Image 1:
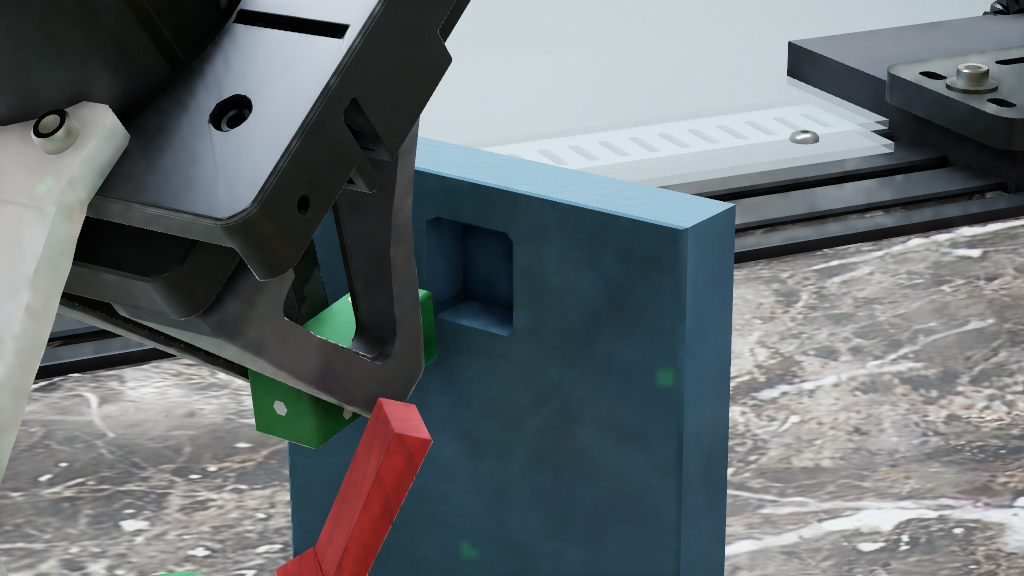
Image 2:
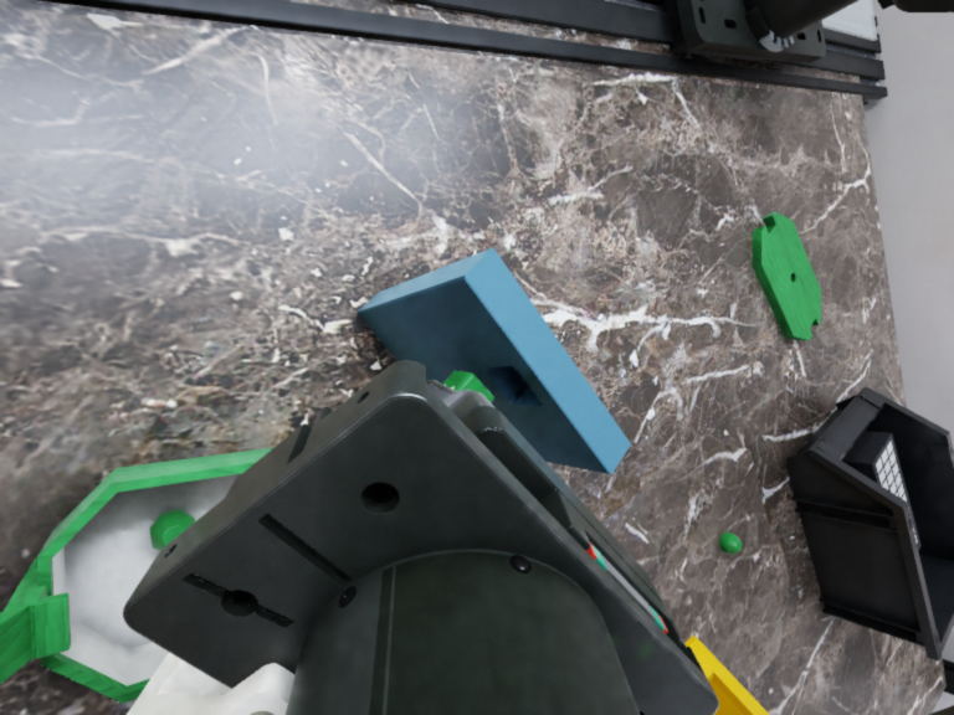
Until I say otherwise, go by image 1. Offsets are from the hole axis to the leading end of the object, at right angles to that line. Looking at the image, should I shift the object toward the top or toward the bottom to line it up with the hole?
Shift it toward the top of the image.
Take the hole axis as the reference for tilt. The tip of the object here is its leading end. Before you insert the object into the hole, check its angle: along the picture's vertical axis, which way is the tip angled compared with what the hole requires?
Up
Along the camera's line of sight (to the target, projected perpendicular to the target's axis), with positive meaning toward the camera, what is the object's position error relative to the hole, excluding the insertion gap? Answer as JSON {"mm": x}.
{"mm": -11.4}
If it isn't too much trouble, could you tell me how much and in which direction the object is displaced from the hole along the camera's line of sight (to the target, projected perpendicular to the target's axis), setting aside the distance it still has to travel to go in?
11.4 mm away from the camera
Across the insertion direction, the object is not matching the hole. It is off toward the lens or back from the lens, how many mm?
Back from the lens, 11.4 mm.
